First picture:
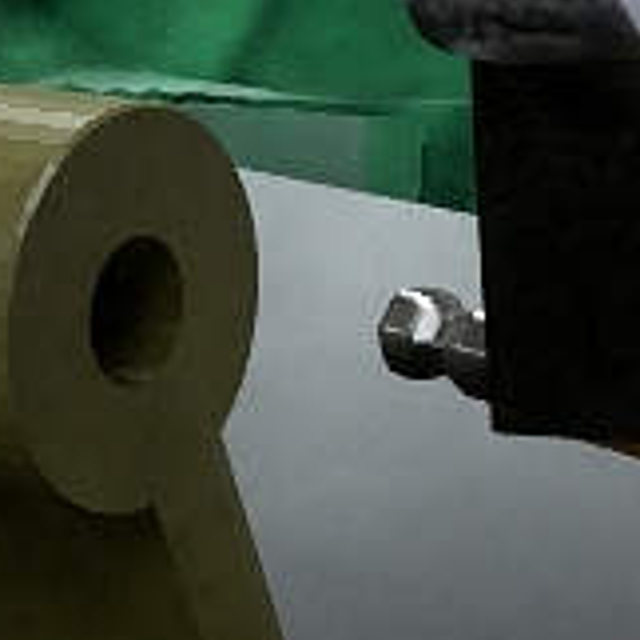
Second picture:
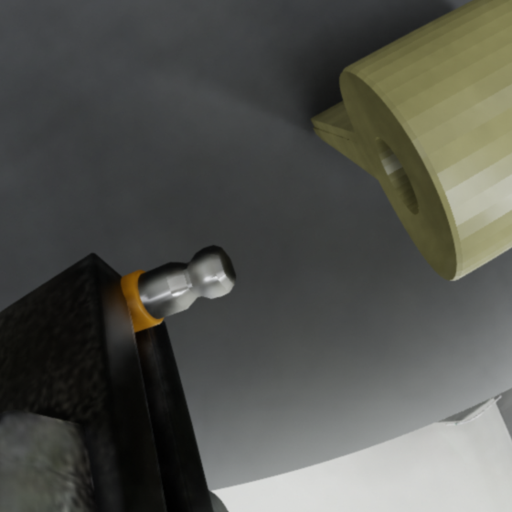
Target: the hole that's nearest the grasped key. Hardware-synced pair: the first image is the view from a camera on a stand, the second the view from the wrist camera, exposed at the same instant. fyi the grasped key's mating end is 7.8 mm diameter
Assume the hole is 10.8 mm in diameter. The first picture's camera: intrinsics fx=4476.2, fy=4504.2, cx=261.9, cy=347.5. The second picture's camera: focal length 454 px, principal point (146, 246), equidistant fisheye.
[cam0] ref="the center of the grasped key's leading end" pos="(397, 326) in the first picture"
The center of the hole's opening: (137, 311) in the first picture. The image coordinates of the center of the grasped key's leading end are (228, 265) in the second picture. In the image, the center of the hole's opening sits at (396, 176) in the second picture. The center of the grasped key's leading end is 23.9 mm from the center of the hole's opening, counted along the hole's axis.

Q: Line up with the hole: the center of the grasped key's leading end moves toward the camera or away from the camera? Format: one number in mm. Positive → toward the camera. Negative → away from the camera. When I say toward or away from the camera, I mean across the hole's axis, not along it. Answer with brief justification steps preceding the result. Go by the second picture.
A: The second picture: leading end at (228, 265), hole at (396, 176)
The first picture: leading end at (397, 326), hole at (137, 311)
Let g be the gap along the axis, d the offset away from the second picture's camera, and s the offset downward in the second picture
s ≈ 0.0 mm
In the second picture it looks 22.7 mm out along the axis: 0.98 g + 0.21 d = 22.7
In the first picture it looks -1.7 mm across the axis (down is positive): 0.52 d - 0.86 s = -1.7
Solving: g = 23.9 mm, d = -3.3 mm
Answer: -3.3

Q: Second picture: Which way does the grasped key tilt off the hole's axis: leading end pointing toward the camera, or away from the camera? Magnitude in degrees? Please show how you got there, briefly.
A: Leading end at (228, 265)
10 mm back along its center line: (159, 293)
If it were straight, that would be at (160, 299)
The difference has a component of 1.8 px away from the camera
At about 2.83 px/mm, that's 1.8 / 2.83 = 0.6 mm
Its tail end leans asin(0.6 / 10) = 3° that way, so its leading end points toward the camera
Answer: 3 deg toward

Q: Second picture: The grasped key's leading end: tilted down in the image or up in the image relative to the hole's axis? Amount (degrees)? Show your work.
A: Leading end at (228, 265)
10 mm back along its center line: (159, 293)
If it were straight, that would be at (160, 299)
The difference has a component of 6.4 px up in the image
At about 7.71 px/mm, that's 6.4 / 7.71 = 0.8 mm
Its tail end leans asin(0.8 / 10) = 5° that way, so its leading end points down in the image
Answer: 5 deg down
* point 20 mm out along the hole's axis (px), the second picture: (259, 249)
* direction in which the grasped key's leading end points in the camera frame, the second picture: [0.83, -0.37, -0.41]
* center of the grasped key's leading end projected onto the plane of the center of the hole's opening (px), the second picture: (401, 173)
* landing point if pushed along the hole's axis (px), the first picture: (116, 283)

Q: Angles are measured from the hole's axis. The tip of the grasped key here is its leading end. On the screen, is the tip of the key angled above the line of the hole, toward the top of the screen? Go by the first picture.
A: Yes

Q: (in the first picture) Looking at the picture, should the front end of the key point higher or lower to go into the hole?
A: lower
